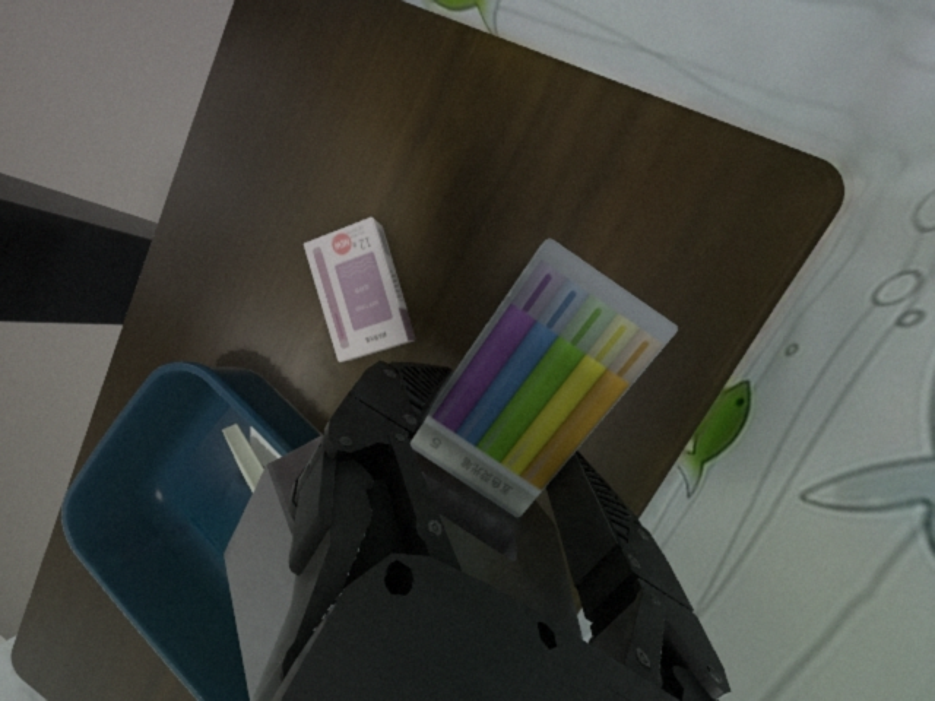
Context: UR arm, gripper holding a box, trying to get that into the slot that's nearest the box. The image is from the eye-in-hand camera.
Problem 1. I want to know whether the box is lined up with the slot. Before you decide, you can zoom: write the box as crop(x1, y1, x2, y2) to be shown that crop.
crop(230, 170, 730, 670)
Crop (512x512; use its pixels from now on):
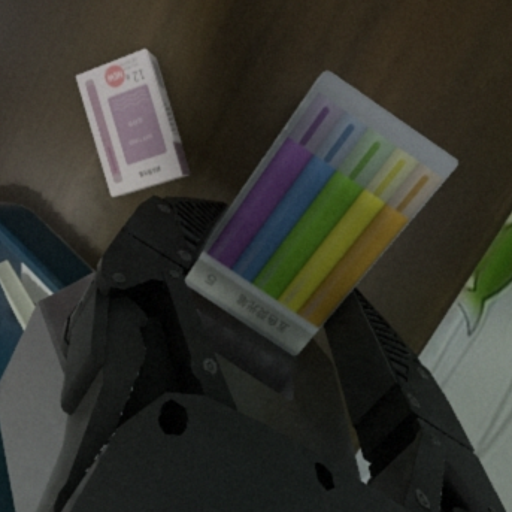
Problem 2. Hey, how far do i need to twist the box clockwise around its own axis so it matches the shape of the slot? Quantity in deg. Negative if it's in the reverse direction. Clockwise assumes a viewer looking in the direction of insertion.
6.6
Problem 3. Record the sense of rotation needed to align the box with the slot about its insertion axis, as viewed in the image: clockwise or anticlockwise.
clockwise
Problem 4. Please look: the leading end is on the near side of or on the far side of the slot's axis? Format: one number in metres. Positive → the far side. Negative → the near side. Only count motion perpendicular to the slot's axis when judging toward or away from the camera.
0.023
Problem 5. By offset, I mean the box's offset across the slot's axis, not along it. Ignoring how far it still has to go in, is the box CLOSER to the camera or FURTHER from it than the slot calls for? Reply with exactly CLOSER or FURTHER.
FURTHER
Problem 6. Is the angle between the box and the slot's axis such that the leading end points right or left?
Left
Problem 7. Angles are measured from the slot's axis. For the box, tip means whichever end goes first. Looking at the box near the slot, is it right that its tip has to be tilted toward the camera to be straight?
Yes
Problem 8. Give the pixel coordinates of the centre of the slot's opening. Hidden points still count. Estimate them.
(220, 338)
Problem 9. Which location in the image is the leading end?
(239, 312)
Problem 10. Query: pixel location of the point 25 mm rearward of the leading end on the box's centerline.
(263, 281)
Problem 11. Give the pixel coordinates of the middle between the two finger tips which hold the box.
(275, 253)
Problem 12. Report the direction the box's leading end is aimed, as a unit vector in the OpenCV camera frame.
[-0.55, 0.81, 0.19]
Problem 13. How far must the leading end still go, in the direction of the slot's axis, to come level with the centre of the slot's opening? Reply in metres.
0.006 m
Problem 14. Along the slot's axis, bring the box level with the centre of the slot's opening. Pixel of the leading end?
(234, 320)
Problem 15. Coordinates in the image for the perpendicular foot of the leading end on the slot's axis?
(225, 330)
